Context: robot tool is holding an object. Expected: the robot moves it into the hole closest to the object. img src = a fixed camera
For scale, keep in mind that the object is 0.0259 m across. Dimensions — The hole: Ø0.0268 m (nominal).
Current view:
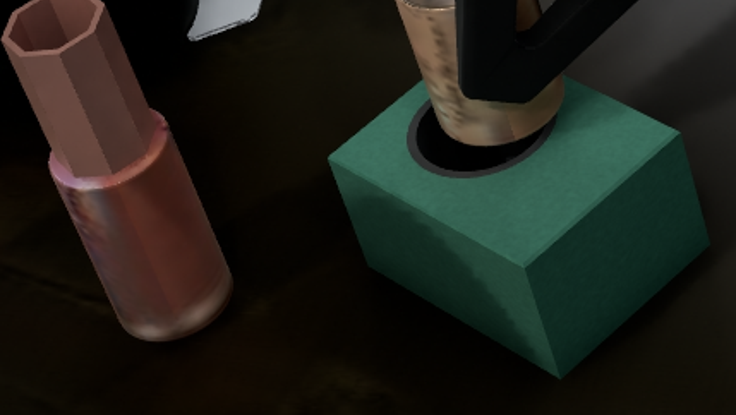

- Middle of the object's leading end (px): [501, 103]
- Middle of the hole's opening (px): [481, 124]
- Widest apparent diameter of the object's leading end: 131 px
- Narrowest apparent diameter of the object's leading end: 82 px
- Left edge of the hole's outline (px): [416, 145]
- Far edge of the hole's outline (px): [468, 83]
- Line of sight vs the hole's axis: 50°
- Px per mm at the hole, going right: 5.1
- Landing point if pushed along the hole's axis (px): [504, 112]
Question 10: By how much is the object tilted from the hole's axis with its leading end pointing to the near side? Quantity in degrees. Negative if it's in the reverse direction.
0
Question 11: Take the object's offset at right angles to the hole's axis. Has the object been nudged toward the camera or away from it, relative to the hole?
Away from it
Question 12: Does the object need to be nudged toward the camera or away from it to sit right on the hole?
Toward it
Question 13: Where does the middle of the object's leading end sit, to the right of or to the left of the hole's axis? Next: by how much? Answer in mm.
Right, 5.1 mm
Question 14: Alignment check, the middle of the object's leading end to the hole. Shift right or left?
Left
